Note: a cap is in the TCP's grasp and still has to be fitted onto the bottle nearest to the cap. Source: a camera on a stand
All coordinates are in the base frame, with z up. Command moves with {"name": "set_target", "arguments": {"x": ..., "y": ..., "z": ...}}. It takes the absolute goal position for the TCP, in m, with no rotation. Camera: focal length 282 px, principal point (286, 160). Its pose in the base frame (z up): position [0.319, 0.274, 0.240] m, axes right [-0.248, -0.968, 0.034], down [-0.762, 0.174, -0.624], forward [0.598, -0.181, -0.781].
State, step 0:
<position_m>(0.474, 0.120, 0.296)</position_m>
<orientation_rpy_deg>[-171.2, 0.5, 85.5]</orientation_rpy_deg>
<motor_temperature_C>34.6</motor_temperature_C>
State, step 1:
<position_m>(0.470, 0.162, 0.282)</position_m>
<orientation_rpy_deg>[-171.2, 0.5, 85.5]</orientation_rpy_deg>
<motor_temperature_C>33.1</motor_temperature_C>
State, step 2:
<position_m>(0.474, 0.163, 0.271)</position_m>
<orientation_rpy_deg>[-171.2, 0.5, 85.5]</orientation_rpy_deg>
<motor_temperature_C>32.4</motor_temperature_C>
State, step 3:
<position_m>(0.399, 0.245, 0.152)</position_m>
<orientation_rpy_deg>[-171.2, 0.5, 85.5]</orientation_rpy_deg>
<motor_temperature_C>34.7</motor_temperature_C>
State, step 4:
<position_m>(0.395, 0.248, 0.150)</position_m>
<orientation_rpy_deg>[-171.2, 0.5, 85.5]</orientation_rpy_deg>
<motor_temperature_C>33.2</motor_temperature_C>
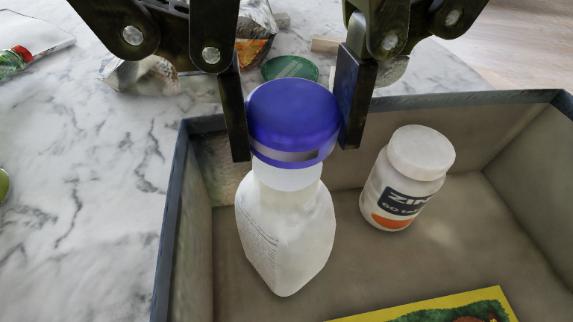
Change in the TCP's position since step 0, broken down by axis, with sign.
(-0.079, 0.128, -0.146)

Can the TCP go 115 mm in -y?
{"name": "set_target", "arguments": {"x": 0.395, "y": 0.133, "z": 0.150}}

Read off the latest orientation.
[-171.2, 0.5, 85.5]

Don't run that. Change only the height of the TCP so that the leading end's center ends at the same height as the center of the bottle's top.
{"name": "set_target", "arguments": {"x": 0.395, "y": 0.248, "z": 0.126}}
